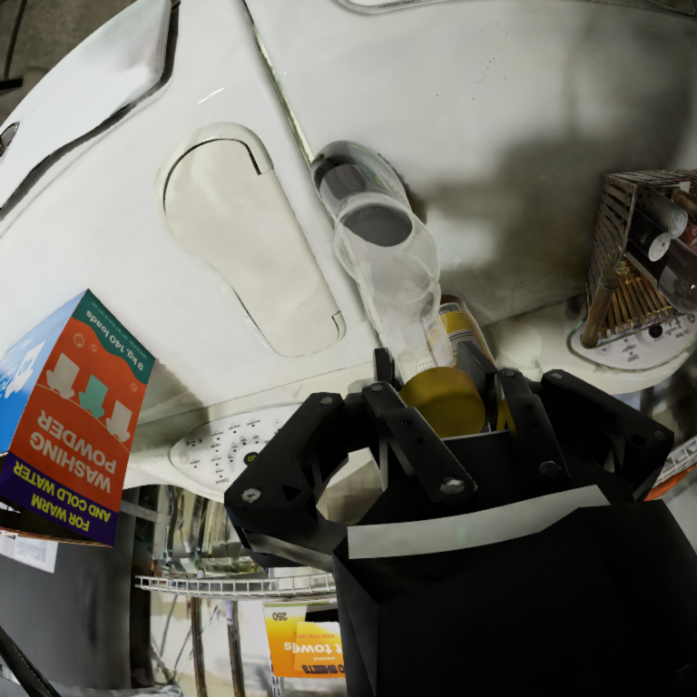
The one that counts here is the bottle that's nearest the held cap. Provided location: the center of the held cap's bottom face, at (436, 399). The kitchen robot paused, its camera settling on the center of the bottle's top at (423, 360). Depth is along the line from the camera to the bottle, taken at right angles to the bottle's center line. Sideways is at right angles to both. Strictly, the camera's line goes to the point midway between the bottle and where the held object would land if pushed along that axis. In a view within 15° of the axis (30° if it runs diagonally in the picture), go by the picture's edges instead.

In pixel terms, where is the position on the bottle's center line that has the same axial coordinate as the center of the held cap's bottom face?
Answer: (433, 392)
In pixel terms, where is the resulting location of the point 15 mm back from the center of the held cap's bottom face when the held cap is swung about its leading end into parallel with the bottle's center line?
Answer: (445, 430)
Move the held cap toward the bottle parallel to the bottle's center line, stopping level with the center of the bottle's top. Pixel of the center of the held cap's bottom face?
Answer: (426, 368)
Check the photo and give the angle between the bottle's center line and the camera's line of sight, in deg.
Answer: 52.8 deg
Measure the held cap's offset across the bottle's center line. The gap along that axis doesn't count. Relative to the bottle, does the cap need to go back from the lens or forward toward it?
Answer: Forward toward the lens, 6.3 mm.
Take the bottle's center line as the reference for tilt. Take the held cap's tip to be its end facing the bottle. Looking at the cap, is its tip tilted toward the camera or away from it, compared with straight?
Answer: away
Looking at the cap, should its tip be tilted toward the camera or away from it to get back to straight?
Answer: toward
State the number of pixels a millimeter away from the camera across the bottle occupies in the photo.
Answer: 1.4
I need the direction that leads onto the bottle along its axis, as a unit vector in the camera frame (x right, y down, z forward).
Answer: [-0.11, -0.73, 0.67]
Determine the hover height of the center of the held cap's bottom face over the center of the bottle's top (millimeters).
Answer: 17.4 mm
